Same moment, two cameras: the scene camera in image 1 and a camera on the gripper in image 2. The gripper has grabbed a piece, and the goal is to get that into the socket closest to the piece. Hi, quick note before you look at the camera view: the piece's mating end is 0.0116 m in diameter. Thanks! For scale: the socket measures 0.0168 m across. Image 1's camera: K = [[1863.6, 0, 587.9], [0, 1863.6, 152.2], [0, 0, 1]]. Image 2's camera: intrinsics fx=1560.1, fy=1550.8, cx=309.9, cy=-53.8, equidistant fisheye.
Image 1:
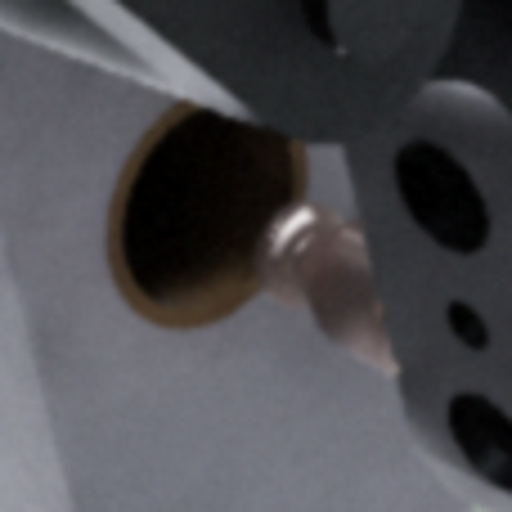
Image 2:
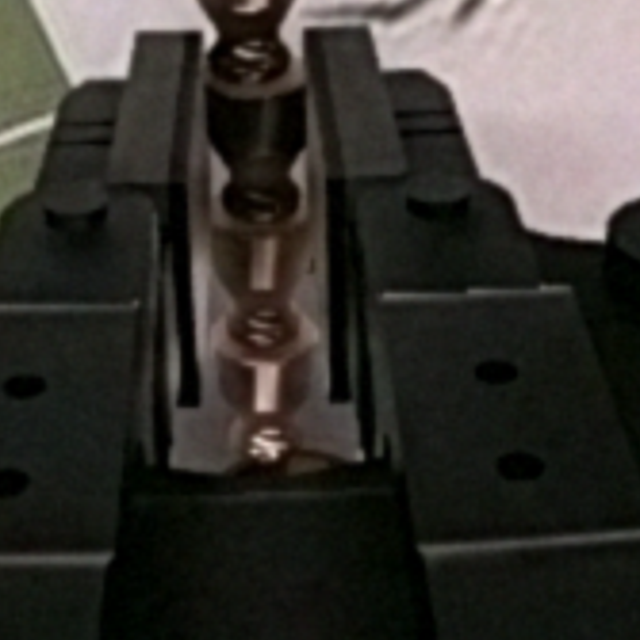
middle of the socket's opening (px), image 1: [212, 208]
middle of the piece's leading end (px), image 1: [291, 250]
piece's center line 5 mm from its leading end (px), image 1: [334, 267]
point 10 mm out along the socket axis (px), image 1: [299, 247]
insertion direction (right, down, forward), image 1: [-0.77, -0.27, 0.58]
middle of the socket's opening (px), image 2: [292, 498]
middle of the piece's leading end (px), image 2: [267, 444]
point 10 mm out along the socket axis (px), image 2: [288, 428]
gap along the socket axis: 5.5 mm
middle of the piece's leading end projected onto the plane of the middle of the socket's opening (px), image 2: [269, 481]
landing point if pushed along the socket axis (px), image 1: [244, 228]
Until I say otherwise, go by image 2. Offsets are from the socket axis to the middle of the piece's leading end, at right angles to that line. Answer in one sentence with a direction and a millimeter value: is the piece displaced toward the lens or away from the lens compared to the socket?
It is displaced 3.4 mm away from the lens.
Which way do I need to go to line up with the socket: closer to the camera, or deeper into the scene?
Closer to the camera.
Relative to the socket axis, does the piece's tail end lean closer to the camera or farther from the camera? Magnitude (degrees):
3° closer
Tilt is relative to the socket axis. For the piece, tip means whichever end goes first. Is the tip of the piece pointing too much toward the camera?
No
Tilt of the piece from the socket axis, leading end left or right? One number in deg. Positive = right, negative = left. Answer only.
-1
